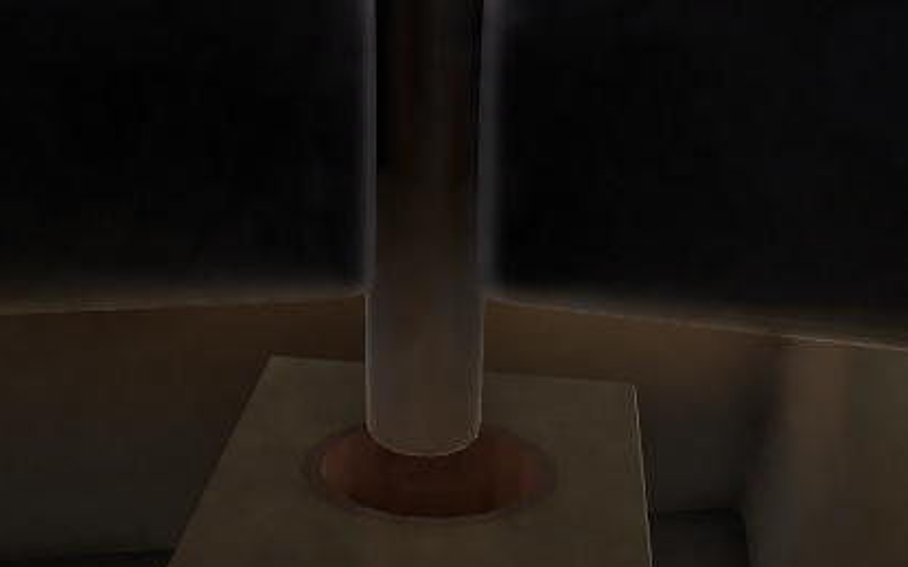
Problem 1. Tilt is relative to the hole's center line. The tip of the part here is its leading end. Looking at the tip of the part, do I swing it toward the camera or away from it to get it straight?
Toward

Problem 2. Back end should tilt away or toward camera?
away
